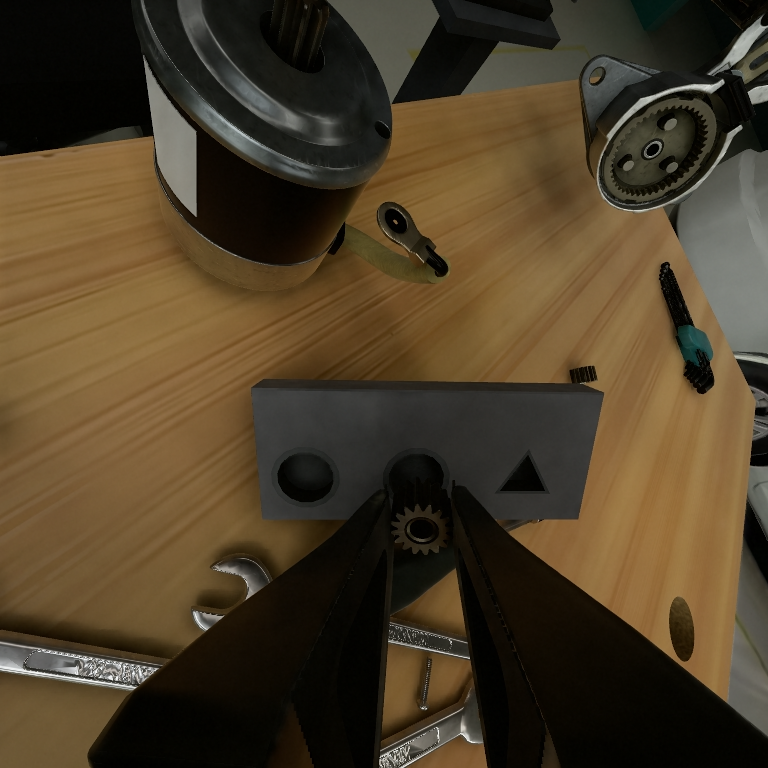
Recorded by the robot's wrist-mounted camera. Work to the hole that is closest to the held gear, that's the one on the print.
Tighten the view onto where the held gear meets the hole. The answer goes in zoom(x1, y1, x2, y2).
zoom(350, 410, 480, 540)
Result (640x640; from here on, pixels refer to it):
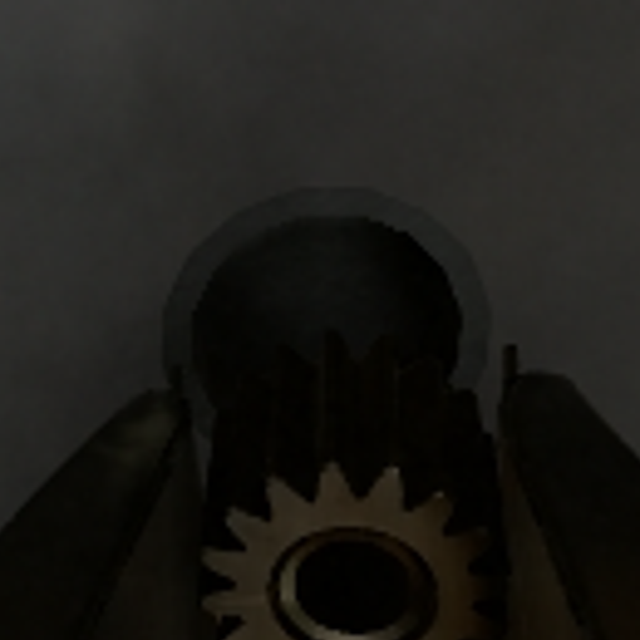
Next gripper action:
Swing the held gear's back end 8° right and 2° to the near side, pivoting on its leading end. Then slide it straight in.
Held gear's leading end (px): (351, 446)
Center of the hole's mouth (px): (326, 337)
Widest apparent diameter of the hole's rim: 273 px
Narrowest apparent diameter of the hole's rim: 239 px
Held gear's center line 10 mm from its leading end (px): (352, 557)
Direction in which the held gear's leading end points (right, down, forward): [0.11, -0.32, 0.94]
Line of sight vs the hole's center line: 32°
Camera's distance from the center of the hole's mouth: 12.2 cm
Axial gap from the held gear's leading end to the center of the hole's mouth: 13.3 mm
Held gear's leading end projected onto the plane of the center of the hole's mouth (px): (326, 338)
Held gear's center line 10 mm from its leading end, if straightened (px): (375, 548)
